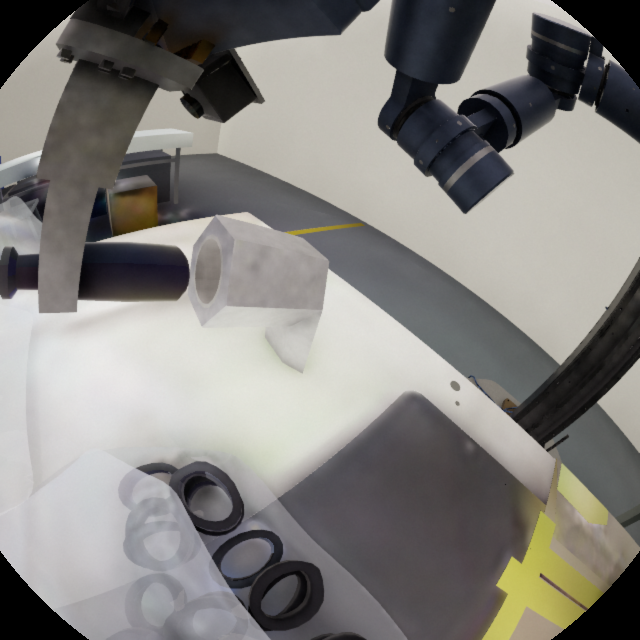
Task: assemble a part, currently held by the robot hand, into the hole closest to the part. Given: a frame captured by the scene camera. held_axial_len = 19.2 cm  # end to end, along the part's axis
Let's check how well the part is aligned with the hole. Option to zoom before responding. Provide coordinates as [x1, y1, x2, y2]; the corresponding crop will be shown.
[0, 140, 280, 420]
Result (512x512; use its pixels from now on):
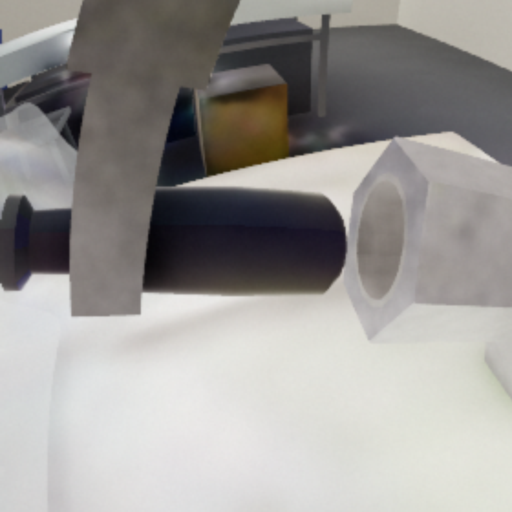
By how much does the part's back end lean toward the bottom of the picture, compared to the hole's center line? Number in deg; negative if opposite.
3
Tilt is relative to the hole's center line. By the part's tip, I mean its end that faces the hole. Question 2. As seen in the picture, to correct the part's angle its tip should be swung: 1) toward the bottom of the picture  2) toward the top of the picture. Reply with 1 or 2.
1
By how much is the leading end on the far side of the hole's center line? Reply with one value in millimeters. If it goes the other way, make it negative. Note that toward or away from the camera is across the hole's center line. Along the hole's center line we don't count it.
7.2
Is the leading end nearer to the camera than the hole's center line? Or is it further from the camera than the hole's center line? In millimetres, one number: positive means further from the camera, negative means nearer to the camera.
7.2
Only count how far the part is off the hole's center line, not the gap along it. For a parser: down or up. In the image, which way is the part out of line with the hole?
down
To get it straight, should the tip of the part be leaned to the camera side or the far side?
Lean it 6° to the camera side.
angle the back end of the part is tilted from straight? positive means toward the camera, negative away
+6°
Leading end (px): (332, 245)
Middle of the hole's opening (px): (378, 239)
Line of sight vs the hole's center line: 66°
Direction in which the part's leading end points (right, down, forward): [0.58, -0.06, 0.81]
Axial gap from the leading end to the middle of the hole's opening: 11.1 mm
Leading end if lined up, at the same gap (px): (341, 235)
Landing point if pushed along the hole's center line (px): (367, 248)
